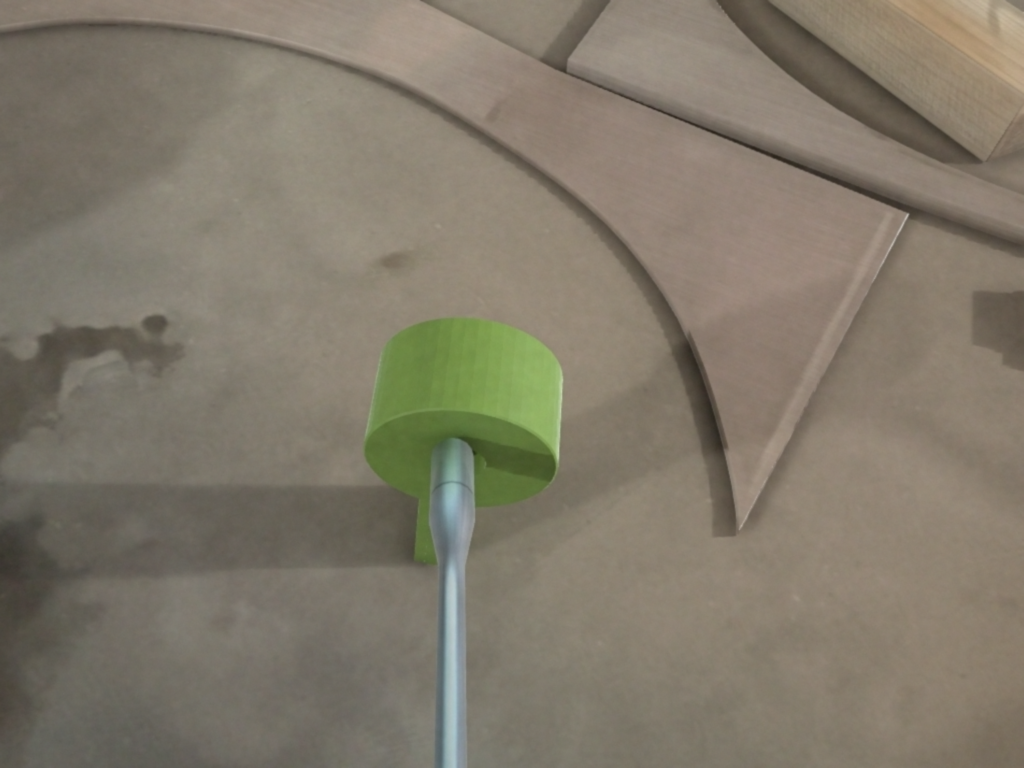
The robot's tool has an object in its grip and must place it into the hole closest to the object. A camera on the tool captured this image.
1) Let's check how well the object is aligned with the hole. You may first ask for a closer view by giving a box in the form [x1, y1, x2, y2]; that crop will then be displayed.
[300, 330, 590, 620]
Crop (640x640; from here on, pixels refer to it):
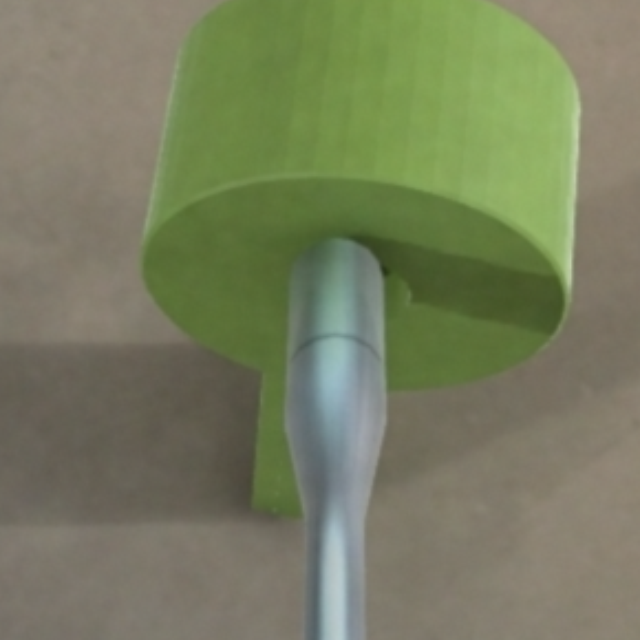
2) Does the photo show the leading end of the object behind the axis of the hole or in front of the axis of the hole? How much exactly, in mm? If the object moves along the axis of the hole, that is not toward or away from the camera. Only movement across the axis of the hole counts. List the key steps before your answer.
Leading end at (336, 279), hole at (354, 292)
Gap along the axis ≈ 5.0 mm
Pushed straight in, it lands at (340, 249)
Its miss has a component of 41.5 px toward the viewer
Scale that way ≈ 3.44 px/mm
Offset = 41.5 / 3.44 = 12.1 mm
So: In front, 12.1 mm
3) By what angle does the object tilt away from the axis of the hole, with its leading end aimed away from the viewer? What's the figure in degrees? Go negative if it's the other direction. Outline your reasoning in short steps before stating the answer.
If it were straight, the object would be seen about 60° from end-on
It's seen about 40° from end-on
Its rear end leans 60 - 40 = 20° toward the viewer, so its leading end points away from the viewer
So: 20
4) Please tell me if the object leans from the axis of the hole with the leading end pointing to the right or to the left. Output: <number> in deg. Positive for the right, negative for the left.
-4
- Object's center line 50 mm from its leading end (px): (333, 541)
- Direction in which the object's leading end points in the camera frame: [-0.04, -0.58, 0.81]
